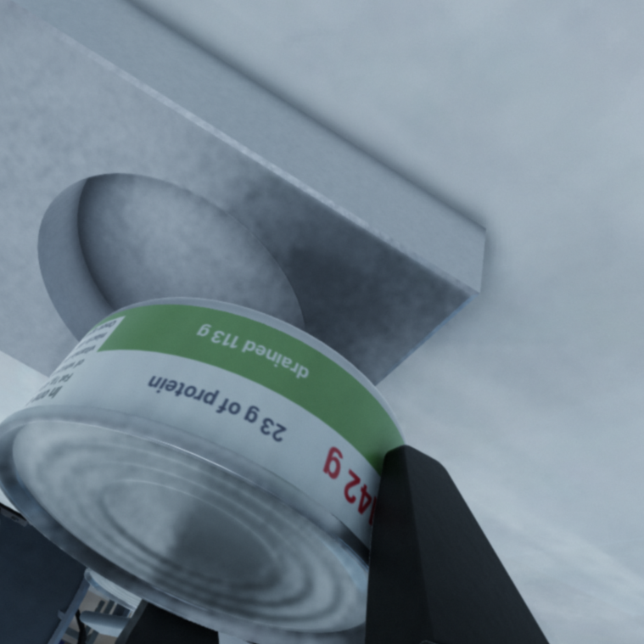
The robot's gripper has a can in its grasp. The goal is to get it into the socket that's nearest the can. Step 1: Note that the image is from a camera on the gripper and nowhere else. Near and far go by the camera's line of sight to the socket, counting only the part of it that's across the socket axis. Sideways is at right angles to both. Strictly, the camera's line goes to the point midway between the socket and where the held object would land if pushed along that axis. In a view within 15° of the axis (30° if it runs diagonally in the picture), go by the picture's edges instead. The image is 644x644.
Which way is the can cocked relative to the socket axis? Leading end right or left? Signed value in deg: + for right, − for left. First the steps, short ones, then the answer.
Leading end at (237, 430)
30 mm back along its center line: (186, 537)
If it were straight, that would be at (186, 537)
The difference has a component of 0.1 px right
At about 4.72 px/mm, that's 0.1 / 4.72 = 0.0 mm
Its back end leans asin(0.0 / 30) = 0° that way
=> 0

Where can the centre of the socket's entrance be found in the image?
(166, 318)

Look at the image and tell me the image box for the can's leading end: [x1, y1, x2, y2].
[92, 293, 407, 521]

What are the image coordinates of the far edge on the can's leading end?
(188, 485)

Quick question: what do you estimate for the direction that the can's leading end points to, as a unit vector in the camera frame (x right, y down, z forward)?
[0.35, -0.71, 0.61]

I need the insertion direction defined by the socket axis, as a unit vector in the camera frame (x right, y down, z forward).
[0.35, -0.71, 0.61]

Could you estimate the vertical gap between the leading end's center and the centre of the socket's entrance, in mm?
29.8 mm

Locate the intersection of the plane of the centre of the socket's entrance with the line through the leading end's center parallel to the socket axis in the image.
(274, 351)
